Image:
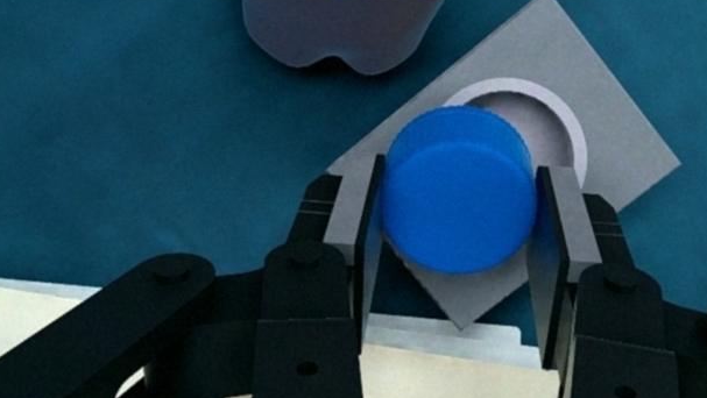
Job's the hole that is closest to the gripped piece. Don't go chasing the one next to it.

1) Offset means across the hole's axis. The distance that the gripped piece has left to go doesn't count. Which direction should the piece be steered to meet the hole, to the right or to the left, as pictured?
It should be steered to the right.
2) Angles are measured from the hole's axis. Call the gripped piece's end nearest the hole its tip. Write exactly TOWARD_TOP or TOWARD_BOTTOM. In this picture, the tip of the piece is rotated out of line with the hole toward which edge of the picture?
TOWARD_TOP
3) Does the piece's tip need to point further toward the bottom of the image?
Yes
